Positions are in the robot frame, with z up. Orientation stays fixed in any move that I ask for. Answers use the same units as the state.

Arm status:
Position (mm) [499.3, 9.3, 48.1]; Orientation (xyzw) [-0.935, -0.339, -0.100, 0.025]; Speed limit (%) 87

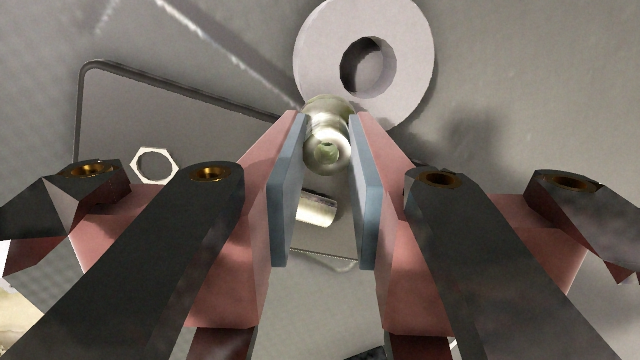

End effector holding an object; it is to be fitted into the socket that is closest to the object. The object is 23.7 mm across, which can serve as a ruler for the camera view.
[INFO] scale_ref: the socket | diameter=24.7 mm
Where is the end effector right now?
[499.3, 9.3, 48.1]
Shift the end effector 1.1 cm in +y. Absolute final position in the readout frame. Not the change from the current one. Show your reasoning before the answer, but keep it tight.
Now at [499.3, 9.3, 48.1]
Move by [0.0, 11.0, 0.0]
x: 499.3 + 0.0 = 499.3
y: 9.3 + 11.0 = 20.3
z: 48.1 + 0.0 = 48.1
Answer: [499.3, 20.3, 48.1]
